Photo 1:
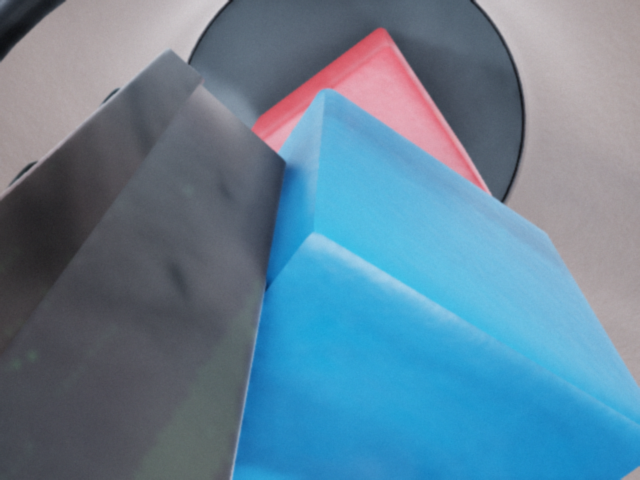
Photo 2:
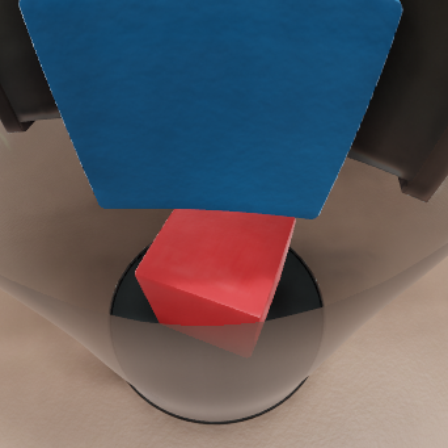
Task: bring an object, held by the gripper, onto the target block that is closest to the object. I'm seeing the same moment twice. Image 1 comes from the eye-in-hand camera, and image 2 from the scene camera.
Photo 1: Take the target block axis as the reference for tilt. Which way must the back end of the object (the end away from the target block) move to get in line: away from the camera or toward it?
Toward it
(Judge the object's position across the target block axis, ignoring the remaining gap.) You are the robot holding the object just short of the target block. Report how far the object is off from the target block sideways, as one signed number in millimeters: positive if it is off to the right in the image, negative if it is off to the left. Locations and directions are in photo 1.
-0.7 mm
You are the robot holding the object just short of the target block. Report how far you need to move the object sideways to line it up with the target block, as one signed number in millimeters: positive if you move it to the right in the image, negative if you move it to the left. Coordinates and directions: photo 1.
+0.7 mm
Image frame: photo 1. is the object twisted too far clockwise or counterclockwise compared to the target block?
counterclockwise
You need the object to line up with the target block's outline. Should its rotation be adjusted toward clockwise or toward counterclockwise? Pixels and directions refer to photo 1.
It should be adjusted toward clockwise.
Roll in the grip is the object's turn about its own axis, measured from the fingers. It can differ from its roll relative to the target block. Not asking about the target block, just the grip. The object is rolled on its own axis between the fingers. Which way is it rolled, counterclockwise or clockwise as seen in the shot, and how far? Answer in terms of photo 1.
Counterclockwise, 11°
